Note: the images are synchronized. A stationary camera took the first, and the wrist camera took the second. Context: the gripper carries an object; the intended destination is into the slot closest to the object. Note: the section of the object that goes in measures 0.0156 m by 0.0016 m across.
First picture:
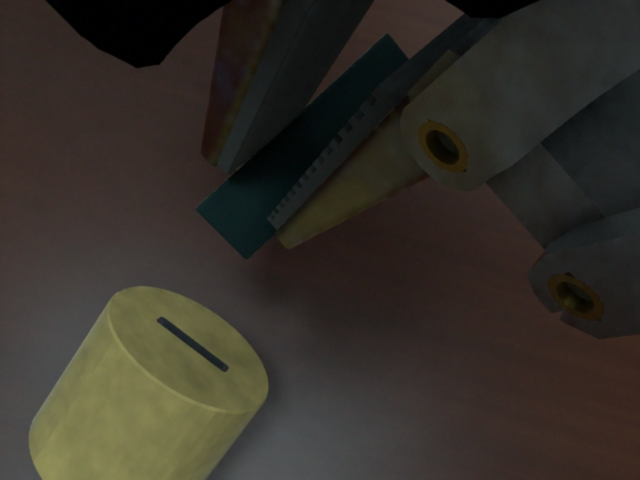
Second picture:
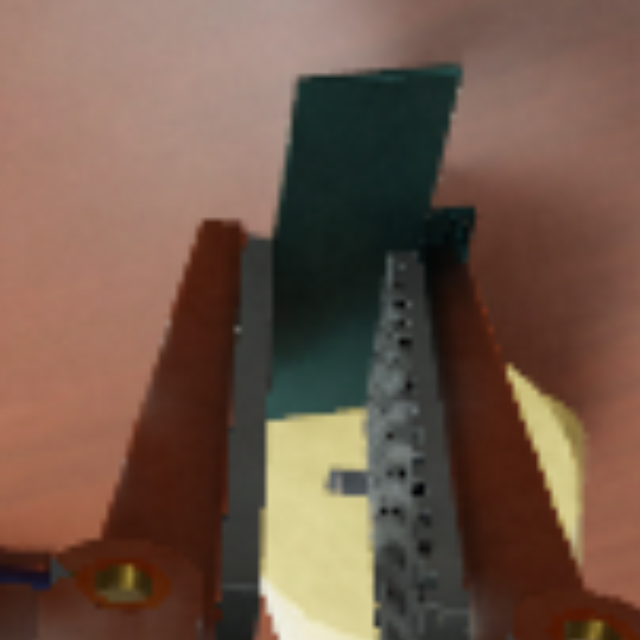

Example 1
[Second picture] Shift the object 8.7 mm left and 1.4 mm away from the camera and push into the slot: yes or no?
No. That move goes the wrong way. Swing the object's rear end 14.0 degrees left and 6.0 degrees towards the camera, pivoting on its leading end. Turn it 18.2 degrees clockwise, as seen from its rear end. Move the object 8.7 mm right and 1.4 mm away from the camera. Then slide it straight in.
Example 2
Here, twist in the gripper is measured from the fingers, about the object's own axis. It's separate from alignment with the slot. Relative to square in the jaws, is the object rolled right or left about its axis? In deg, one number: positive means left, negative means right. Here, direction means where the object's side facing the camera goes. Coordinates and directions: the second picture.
-15.8
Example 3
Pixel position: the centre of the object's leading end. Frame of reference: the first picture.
(220, 234)
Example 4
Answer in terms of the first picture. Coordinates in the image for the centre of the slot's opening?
(192, 344)
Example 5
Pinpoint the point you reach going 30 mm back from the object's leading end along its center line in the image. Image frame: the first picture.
(325, 139)
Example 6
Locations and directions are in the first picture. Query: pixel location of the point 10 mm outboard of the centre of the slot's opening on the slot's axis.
(216, 310)
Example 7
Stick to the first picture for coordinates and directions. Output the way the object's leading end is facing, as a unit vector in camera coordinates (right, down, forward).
[-0.74, 0.66, 0.09]
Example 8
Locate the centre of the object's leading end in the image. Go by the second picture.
(313, 411)
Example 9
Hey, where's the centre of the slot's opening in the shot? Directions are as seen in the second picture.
(405, 483)
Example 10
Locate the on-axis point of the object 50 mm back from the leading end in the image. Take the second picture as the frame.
(375, 100)
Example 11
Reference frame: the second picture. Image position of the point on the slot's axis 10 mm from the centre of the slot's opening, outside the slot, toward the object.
(399, 448)
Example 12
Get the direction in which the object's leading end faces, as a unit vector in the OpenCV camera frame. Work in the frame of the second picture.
[-0.08, 0.67, 0.74]
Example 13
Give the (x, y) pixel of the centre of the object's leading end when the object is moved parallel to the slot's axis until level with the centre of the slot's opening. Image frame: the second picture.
(337, 507)
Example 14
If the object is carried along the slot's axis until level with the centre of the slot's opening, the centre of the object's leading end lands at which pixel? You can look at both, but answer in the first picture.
(158, 327)
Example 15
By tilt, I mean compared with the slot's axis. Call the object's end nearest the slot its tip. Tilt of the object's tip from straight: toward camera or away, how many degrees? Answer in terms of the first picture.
Toward, 7.6°
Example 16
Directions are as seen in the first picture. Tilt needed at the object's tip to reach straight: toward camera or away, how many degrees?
Away, 7.6°
